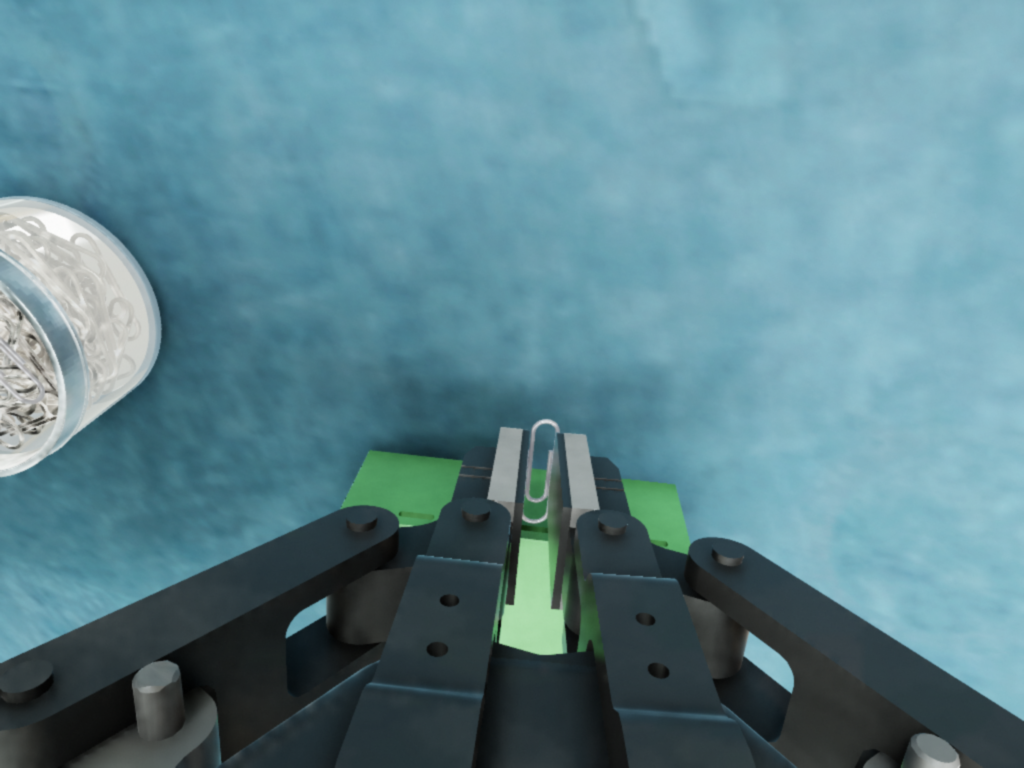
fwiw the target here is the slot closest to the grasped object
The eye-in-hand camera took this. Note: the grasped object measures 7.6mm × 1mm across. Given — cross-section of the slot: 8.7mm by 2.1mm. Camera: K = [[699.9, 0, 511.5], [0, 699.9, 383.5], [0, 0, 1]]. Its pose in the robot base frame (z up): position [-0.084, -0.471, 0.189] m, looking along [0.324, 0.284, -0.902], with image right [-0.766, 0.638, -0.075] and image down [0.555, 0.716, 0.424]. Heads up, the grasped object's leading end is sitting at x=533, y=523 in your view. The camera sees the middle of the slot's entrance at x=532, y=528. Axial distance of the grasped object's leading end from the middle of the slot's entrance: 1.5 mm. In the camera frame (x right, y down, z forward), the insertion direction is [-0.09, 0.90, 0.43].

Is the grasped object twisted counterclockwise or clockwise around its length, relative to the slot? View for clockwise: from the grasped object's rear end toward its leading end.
counterclockwise
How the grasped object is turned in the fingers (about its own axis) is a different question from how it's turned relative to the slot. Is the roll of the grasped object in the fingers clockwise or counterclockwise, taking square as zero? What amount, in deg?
counterclockwise, 7°
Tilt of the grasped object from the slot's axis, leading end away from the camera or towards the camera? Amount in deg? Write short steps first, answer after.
If it were straight, the grasped object would be seen about 54° from end-on
It's seen about 53° from end-on
Its rear end leans 54 - 53 = 1° towards the camera, so its leading end points away from the camera
Final answer: away, 1°
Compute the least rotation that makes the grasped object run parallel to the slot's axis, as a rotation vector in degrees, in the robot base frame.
[0, 0, -1]
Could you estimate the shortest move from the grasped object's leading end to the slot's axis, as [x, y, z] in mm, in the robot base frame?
[0.0, 0.0, 0.2]
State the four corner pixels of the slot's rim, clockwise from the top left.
x=515, y=524, x=550, y=528, x=550, y=533, x=514, y=529
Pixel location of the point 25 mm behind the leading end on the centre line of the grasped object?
x=543, y=434
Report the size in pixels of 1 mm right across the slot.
4.1
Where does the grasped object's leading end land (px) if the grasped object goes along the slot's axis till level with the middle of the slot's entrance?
x=532, y=528
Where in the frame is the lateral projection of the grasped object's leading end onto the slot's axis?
x=533, y=523
